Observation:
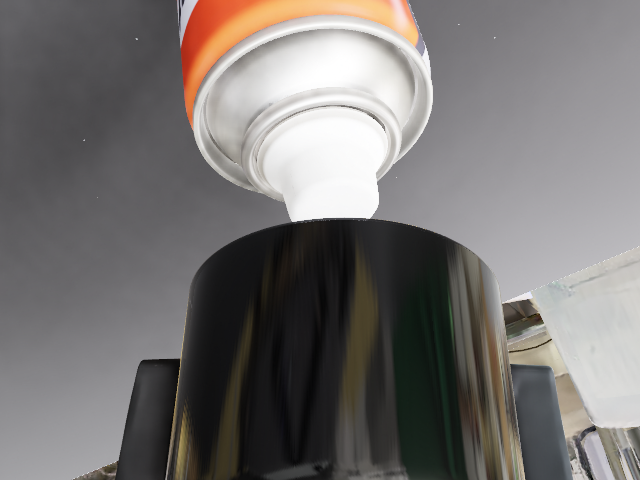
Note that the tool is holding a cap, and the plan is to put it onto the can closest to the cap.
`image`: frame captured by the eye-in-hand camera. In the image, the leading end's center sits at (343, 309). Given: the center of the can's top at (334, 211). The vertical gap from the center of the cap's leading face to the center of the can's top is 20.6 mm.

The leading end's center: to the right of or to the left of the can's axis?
left

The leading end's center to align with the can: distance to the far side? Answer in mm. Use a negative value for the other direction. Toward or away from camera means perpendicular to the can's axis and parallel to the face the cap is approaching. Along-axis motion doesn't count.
-0.2

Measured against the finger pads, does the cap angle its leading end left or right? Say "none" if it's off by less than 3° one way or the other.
none

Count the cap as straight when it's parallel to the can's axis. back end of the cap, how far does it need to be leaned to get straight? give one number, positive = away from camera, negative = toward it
+3°

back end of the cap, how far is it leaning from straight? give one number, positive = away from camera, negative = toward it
-3°

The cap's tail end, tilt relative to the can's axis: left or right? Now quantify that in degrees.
10° left

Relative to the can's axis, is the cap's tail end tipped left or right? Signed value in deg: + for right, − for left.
-10

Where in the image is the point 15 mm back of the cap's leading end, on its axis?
(343, 390)

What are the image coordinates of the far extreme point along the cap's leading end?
(357, 372)

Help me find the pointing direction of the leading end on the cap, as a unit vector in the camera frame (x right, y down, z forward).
[0.02, -0.82, 0.58]

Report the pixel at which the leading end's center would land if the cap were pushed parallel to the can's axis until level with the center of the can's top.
(323, 214)
